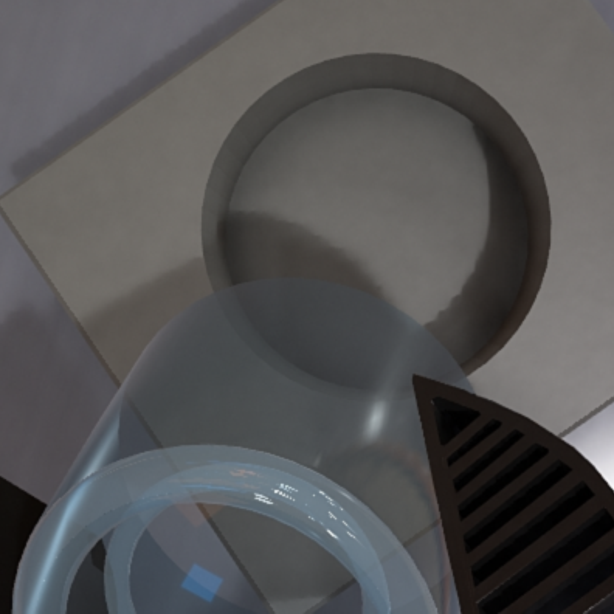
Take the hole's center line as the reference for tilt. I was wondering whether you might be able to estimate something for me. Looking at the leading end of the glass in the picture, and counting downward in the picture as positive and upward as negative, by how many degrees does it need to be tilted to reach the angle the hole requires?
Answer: +19.7°
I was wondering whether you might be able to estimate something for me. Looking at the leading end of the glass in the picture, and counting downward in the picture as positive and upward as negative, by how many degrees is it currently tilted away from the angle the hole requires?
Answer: -19.7°
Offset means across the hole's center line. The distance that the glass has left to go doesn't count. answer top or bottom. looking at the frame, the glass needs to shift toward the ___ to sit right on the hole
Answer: top
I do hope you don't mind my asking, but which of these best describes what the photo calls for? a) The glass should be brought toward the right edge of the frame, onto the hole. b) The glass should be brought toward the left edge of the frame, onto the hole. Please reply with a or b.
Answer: a
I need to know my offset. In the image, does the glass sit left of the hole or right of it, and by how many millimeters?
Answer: Left of it, 9.8 mm
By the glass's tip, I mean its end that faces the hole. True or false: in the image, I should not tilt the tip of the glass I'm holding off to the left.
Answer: False
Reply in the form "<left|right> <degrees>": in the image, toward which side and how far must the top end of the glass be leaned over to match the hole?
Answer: right 6.6
